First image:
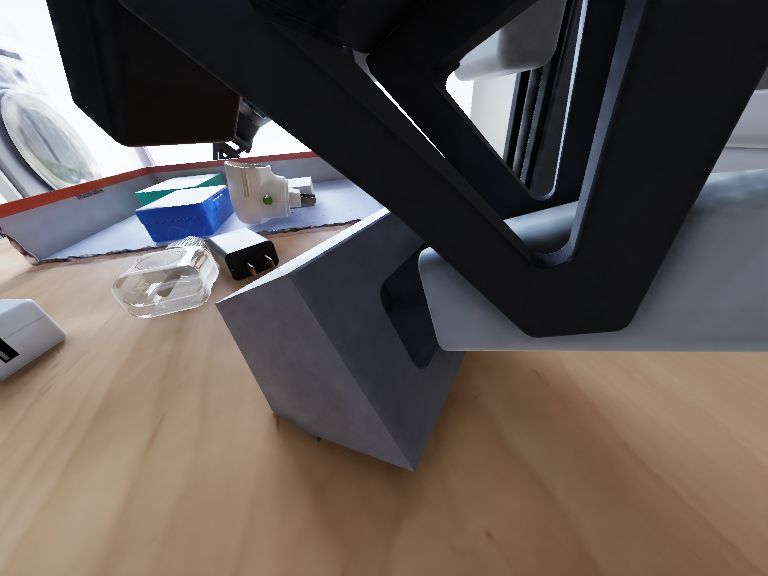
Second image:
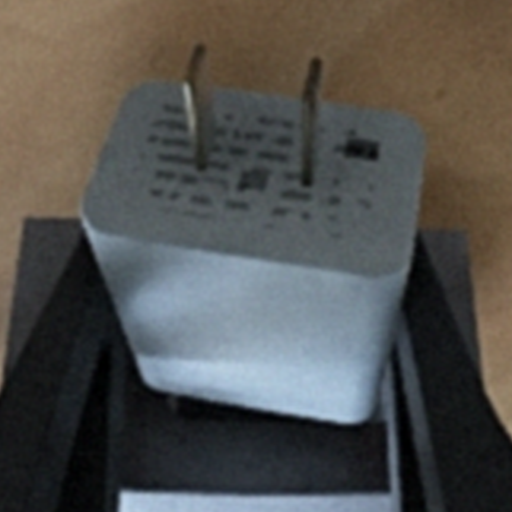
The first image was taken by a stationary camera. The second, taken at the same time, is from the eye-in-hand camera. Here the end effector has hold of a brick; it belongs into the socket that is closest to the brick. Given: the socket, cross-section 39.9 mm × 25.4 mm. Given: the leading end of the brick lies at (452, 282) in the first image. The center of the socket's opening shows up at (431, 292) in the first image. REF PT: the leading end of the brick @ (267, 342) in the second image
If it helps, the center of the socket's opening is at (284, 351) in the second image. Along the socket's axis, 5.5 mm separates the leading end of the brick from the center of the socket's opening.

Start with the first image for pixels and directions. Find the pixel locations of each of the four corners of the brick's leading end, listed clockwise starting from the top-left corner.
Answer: (412, 254), (461, 230), (477, 299), (439, 358)
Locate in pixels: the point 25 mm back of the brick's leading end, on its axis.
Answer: (559, 266)
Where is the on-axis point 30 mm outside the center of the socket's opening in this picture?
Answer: (554, 270)
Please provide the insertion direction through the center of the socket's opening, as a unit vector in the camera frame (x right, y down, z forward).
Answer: [-0.74, 0.17, 0.66]
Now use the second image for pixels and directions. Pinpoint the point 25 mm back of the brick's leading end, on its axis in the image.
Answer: (262, 266)
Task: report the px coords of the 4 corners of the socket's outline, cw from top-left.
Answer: (172, 282), (393, 287), (402, 422), (165, 419)
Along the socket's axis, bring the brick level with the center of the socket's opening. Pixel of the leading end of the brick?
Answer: (265, 352)
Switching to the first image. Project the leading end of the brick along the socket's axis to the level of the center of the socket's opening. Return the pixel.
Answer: (435, 285)
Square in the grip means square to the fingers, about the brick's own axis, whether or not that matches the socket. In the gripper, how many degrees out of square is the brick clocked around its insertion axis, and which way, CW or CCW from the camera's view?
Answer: 11° CW
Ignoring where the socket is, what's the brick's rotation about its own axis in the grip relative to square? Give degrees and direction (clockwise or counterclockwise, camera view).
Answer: 11° clockwise
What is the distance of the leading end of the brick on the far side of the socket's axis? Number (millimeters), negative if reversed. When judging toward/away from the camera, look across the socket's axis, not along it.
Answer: +2.9
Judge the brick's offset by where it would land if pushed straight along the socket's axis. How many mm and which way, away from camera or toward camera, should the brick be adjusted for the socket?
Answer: 2.9 mm toward the camera.
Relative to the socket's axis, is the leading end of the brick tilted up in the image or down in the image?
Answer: Up
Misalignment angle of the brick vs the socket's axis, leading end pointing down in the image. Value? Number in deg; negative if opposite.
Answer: -3
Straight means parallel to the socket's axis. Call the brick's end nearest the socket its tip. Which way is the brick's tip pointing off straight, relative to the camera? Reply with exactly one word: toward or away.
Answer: toward
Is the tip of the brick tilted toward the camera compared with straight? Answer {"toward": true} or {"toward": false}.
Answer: {"toward": true}
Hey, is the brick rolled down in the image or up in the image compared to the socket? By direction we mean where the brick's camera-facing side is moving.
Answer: Up
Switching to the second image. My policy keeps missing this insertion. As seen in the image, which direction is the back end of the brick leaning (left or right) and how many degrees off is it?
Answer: Left, 6 degrees
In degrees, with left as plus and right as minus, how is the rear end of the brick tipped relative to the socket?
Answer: +6°
